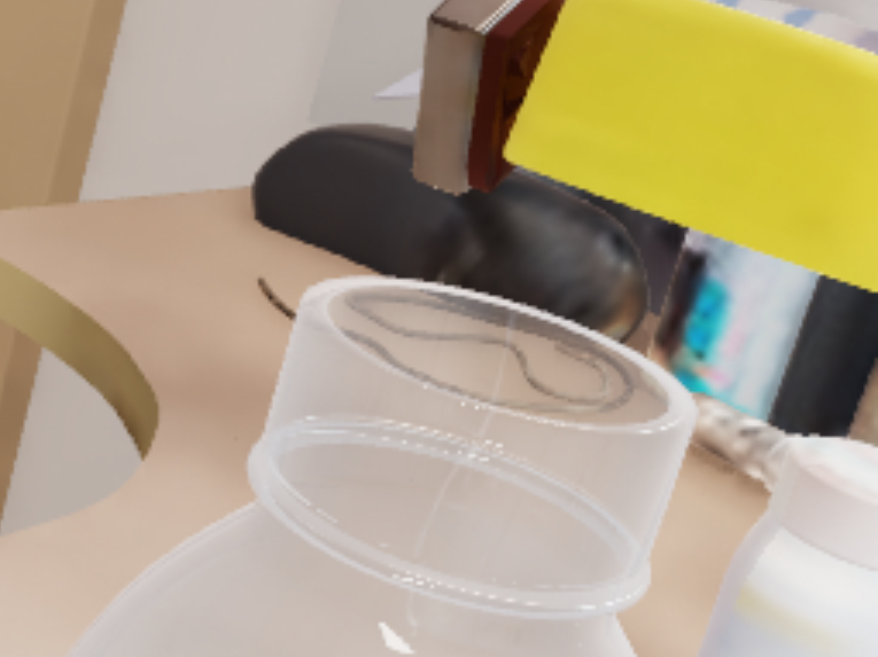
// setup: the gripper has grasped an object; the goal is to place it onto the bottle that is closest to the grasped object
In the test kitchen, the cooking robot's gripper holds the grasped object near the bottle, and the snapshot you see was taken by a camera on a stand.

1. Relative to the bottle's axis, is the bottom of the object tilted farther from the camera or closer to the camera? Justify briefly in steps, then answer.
If it were straight, the object would be seen about 78° from end-on
It's seen about 89° from end-on
Its back end leans 89 - 78 = 11° farther from the camera, so its bottom points closer to the camera
=> Closer
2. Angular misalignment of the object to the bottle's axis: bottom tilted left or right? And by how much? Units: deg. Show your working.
Bottom at [726, 236]
10 mm back along its center line: [769, 127]
If it were straight, that would be at [763, 126]
The difference has a component of 6.9 px right
At about 12.3 px/mm, that's 6.9 / 12.3 = 0.6 mm
Its back end leans asin(0.6 / 10) = 3° that way, so its bottom points left
=> Left, 3 degrees
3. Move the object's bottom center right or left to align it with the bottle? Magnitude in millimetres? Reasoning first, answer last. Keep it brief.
Bottom at [726, 236], bottle at [497, 351]
Gap along the axis ≈ 17.1 mm
Pushed straight on, it lands at [664, 416]
Its miss has a component of 179.4 px right
Scale that way ≈ 11.46 px/mm
Offset = 179.4 / 11.46 = 15.7 mm
=> Left, 15.7 mm
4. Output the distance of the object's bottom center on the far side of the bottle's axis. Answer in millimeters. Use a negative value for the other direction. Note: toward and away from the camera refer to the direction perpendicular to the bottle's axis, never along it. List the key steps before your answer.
Bottom at [726, 236], bottle at [497, 351]
Gap along the axis ≈ 17.1 mm
Pushed straight on, it lands at [664, 416]
Its miss has a component of 11.9 px closer to the camera
Scale that way ≈ 3.15 px/mm
Offset = 11.9 / 3.15 = 3.8 mm
=> -3.8
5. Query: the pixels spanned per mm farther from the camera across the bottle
3.1
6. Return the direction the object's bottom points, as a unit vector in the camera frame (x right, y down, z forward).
[-0.33, 0.93, 0.15]
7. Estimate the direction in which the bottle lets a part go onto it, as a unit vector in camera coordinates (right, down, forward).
[-0.21, 0.93, 0.31]
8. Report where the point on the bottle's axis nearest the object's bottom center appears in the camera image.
[551, 176]
